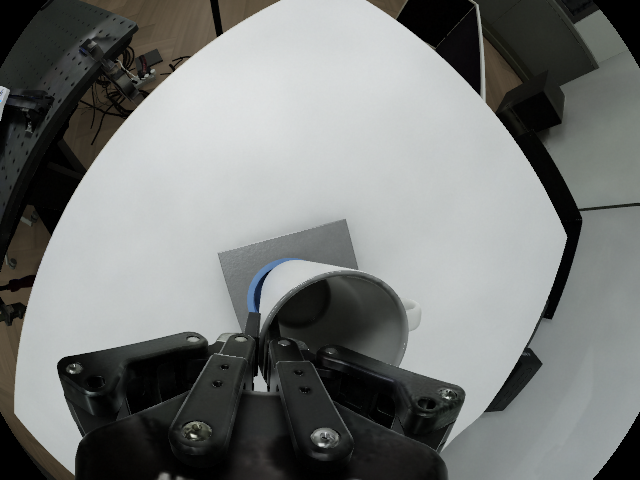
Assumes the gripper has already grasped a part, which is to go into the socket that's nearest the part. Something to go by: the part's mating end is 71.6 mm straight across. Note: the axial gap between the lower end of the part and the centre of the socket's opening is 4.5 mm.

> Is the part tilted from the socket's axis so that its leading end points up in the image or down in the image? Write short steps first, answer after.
Leading end at (296, 294)
50 mm back along its center line: (307, 309)
If it were straight, that would be at (302, 307)
The difference has a component of 2.3 px down in the image
At about 1.2 px/mm, that's 2.3 / 1.2 = 1.9 mm
Its tail end leans asin(1.9 / 50) = 2° that way, so its leading end points up in the image
Answer: Up
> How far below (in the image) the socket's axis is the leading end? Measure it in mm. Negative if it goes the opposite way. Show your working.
Leading end at (296, 294), socket at (290, 301)
Gap along the axis ≈ 4.5 mm
Pushed straight in, it lands at (296, 293)
Its miss has a component of 7.4 px up in the image
Scale that way ≈ 0.96 px/mm
Offset = 7.4 / 0.96 = 7.7 mm
Answer: -7.7
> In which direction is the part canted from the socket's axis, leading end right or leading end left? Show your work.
Leading end at (296, 294)
50 mm back along its center line: (307, 309)
If it were straight, that would be at (302, 307)
The difference has a component of 4.5 px right
At about 1.24 px/mm, that's 4.5 / 1.24 = 3.6 mm
Its tail end leans asin(3.6 / 50) = 4° that way, so its leading end points left
Answer: Left
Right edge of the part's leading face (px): (330, 292)
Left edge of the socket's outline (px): (253, 301)
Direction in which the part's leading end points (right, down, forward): [-0.26, -0.02, 0.96]
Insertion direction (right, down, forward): [-0.19, 0.02, 0.98]
